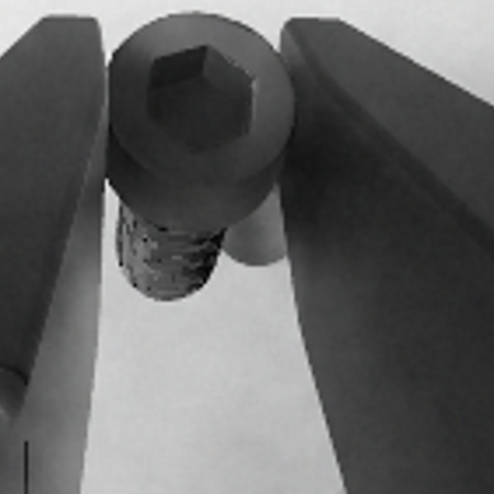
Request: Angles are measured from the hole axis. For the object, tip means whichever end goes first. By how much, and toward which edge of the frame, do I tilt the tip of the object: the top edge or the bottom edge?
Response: 11° toward the top edge
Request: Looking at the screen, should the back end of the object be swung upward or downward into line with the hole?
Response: downward
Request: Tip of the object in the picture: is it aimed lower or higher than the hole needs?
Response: lower
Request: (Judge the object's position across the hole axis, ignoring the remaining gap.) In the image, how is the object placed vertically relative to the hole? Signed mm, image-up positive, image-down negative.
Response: -7 mm
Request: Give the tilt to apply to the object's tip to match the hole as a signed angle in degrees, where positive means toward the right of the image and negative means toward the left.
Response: +10°
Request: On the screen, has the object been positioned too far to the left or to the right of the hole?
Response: It has been positioned too far to the left.
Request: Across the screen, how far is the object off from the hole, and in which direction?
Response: 7 mm to the left
